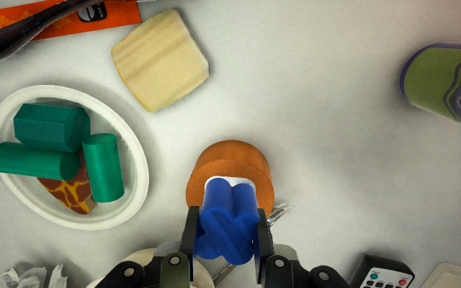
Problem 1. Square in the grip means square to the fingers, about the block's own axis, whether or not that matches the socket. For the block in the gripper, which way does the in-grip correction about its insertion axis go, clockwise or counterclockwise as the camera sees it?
counterclockwise

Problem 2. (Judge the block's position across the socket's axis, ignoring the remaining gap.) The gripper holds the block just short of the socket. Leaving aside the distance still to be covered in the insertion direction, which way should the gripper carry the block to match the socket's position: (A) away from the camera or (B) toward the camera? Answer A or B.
A

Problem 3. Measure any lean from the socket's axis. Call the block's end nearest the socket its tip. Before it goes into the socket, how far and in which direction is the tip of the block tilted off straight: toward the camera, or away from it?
6° away from the camera

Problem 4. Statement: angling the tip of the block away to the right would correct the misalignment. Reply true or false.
true

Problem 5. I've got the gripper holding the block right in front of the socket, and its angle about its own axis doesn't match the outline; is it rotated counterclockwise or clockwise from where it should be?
It's rotated 11° clockwise from where it should be.
